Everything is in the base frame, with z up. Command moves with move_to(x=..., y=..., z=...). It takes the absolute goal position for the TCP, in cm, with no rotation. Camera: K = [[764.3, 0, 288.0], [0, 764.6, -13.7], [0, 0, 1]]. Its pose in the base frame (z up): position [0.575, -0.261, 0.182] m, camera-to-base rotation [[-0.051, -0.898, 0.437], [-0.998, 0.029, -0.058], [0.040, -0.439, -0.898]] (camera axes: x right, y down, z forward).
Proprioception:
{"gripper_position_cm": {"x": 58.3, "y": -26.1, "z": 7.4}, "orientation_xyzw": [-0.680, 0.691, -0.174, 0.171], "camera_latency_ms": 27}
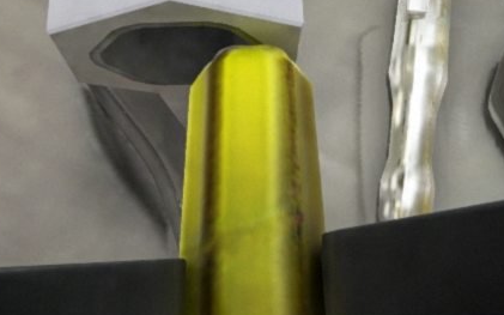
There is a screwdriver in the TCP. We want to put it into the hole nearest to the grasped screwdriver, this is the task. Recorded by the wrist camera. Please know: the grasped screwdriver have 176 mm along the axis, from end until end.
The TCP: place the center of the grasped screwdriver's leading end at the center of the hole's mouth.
move_to(x=58.4, y=-25.0, z=7.4)
